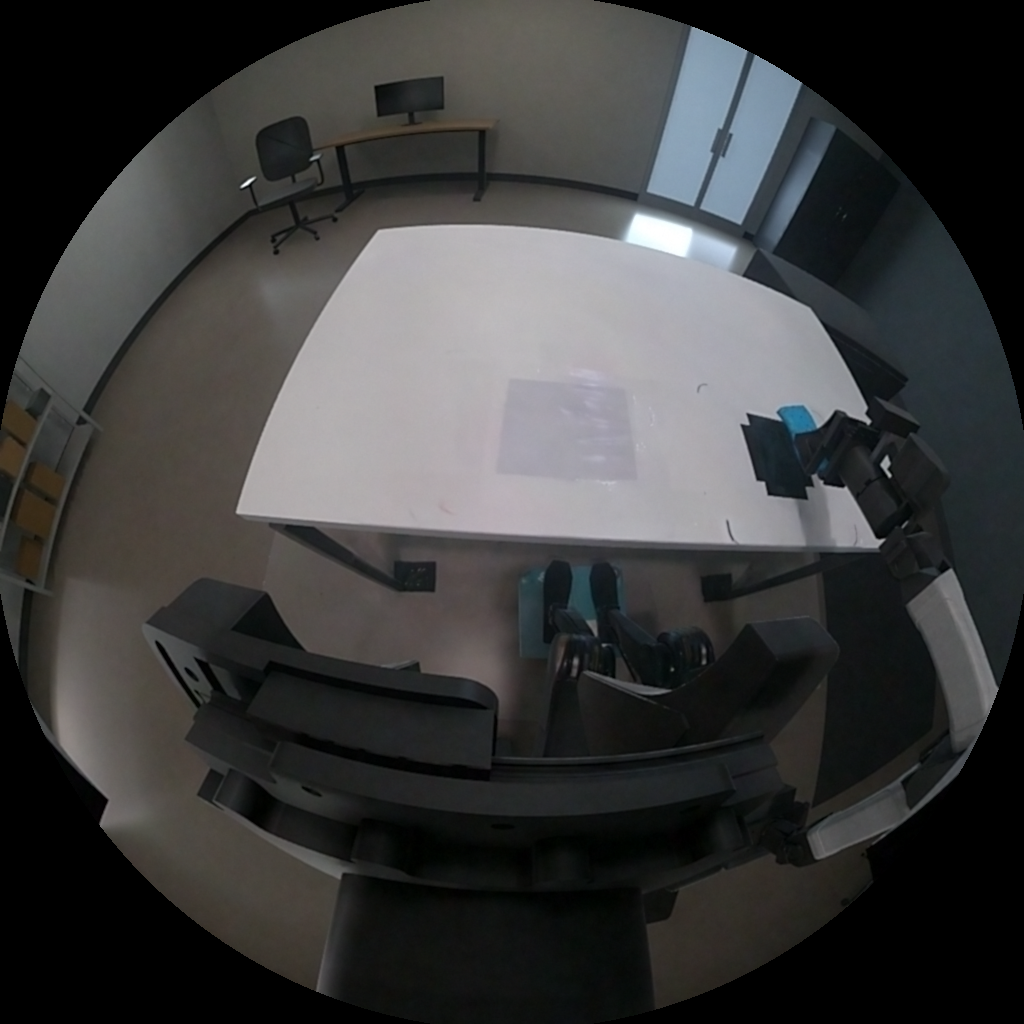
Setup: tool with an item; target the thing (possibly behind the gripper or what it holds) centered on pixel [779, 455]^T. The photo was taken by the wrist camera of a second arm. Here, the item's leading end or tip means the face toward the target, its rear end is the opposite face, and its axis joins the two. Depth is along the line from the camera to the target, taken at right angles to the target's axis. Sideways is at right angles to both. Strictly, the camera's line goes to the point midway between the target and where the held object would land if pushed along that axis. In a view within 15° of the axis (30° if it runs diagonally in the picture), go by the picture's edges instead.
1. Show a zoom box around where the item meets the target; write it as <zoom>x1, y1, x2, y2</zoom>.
<zoom>690, 360, 870, 540</zoom>
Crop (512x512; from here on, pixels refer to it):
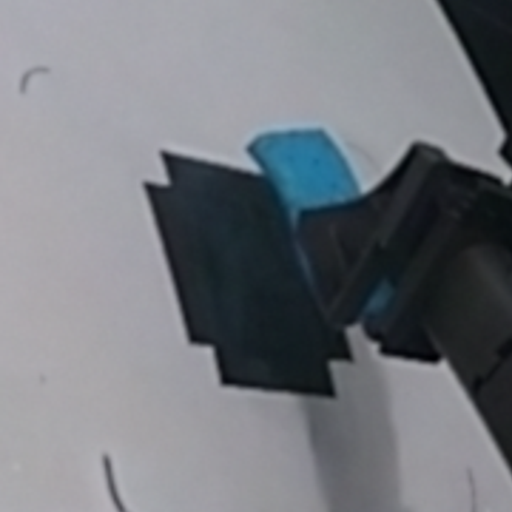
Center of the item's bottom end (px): [321, 231]
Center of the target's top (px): [255, 271]
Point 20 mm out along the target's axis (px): [276, 255]
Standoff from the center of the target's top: 60.5 mm
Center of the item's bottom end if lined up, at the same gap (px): [319, 219]
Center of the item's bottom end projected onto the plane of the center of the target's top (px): [257, 283]
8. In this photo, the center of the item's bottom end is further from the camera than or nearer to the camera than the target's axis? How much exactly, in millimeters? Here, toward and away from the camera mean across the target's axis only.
Unclear from this view: somewhere between 12.0 mm nearer and 1.0 mm further. A closer look or another angle would help.
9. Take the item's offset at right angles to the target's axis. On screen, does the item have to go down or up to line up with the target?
Up
